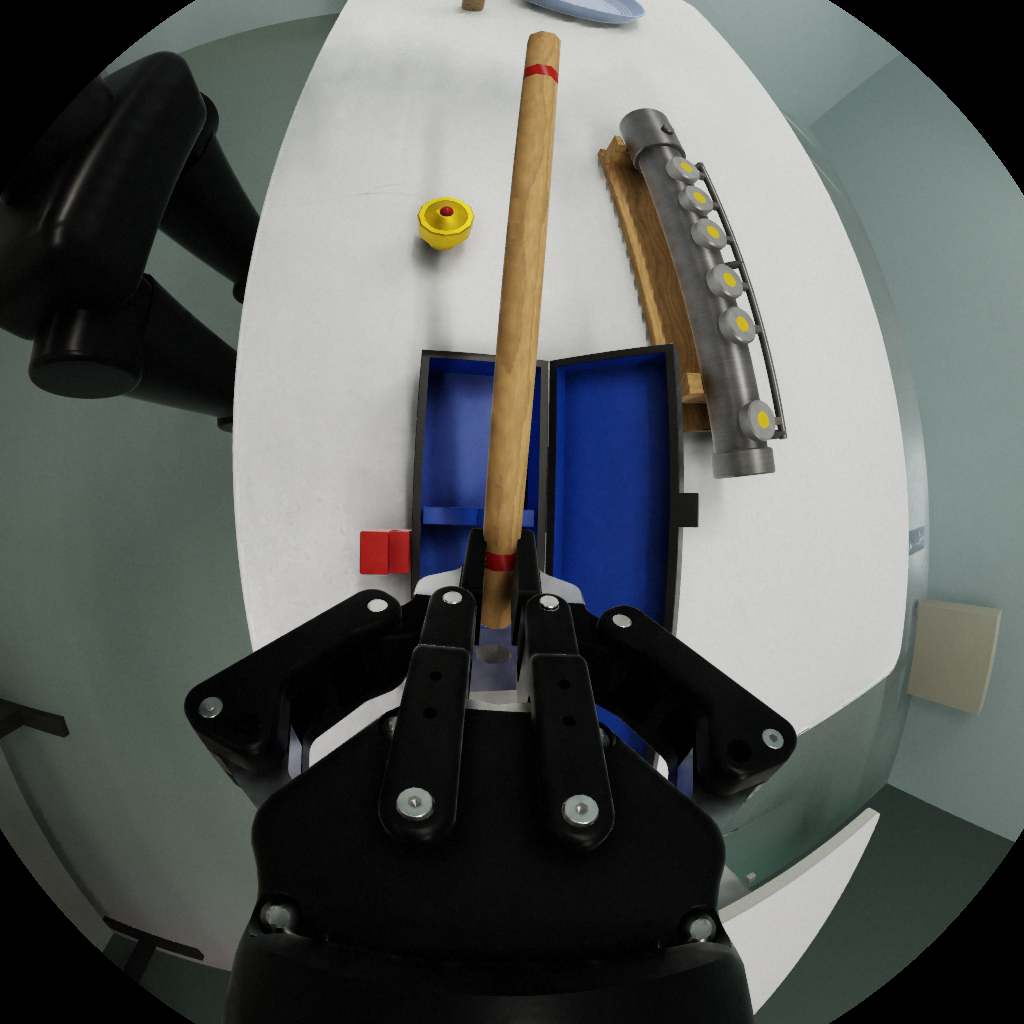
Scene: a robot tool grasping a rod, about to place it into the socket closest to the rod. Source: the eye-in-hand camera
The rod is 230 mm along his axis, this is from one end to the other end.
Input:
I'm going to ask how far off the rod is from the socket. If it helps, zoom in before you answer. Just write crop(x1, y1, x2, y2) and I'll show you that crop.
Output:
crop(360, 490, 570, 700)
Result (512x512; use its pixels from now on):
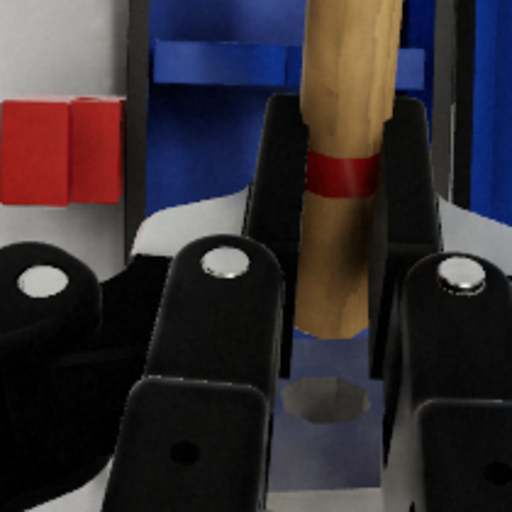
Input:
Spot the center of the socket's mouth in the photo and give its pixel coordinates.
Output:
(325, 399)
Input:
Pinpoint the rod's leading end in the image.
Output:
(329, 320)
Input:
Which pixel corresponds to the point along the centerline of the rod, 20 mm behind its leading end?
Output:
(338, 200)
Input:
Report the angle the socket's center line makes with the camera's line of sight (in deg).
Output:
57.6
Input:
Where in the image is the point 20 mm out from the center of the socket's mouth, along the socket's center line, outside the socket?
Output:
(332, 281)
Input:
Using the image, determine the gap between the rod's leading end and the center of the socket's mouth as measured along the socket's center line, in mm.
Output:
11.4
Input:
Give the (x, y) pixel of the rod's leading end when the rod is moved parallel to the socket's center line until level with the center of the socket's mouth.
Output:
(325, 384)
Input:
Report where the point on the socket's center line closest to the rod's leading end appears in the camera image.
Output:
(329, 333)
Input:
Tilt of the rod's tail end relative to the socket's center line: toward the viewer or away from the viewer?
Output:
toward
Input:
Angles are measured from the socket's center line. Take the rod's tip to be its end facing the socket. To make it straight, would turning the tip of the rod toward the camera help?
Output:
Yes
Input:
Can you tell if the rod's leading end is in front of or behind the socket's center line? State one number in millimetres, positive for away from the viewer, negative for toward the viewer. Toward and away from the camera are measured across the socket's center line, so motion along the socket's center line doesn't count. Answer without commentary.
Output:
4.2
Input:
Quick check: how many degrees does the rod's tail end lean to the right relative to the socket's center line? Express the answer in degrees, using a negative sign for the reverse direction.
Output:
0.6
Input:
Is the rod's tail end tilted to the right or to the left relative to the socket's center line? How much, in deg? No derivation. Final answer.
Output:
0.6° right
